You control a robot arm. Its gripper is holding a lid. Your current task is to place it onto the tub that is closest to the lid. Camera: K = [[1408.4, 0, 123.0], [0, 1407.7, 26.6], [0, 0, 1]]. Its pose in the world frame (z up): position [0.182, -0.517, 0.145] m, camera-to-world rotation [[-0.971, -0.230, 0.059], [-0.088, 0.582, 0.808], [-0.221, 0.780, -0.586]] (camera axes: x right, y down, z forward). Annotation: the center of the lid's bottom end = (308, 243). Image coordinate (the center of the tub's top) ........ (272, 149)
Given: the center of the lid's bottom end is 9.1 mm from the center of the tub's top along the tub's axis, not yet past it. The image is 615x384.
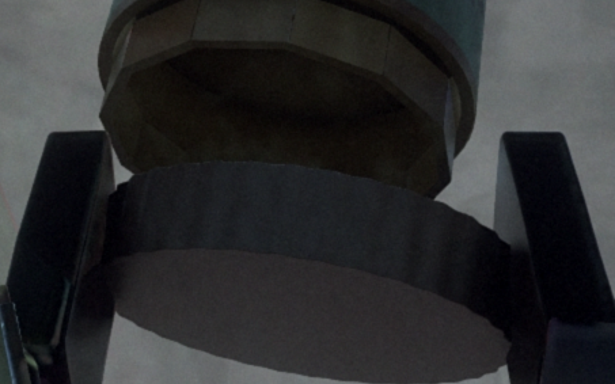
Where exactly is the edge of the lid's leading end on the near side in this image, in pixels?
(326, 168)
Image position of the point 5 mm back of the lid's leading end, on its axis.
(301, 283)
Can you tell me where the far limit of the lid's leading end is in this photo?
(294, 300)
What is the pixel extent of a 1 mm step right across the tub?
8.4
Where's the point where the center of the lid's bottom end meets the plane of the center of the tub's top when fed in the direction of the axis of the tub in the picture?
(318, 178)
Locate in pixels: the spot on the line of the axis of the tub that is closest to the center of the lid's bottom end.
(259, 214)
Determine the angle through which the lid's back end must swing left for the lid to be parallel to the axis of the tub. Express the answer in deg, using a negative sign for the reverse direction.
1
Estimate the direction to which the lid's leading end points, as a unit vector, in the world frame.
[0.03, -0.18, -0.98]
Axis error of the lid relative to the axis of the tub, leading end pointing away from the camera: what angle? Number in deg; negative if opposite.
-10
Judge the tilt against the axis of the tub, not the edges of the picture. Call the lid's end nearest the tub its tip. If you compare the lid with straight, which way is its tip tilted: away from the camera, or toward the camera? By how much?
Toward the camera, 10 degrees
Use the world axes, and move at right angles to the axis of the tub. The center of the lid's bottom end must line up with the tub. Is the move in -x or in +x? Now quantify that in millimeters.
+x, 7 mm
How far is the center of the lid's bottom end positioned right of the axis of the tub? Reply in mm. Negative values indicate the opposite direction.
6
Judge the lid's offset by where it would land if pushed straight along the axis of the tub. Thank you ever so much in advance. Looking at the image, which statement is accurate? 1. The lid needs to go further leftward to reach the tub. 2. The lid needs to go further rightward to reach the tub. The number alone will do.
1
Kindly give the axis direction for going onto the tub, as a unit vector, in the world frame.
[0.00, 0.00, -1.00]
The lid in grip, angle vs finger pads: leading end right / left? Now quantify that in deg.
Right, 9 degrees
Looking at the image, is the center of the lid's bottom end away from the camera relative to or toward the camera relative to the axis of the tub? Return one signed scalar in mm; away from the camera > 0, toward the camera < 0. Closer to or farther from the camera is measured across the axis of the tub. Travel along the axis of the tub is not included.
5
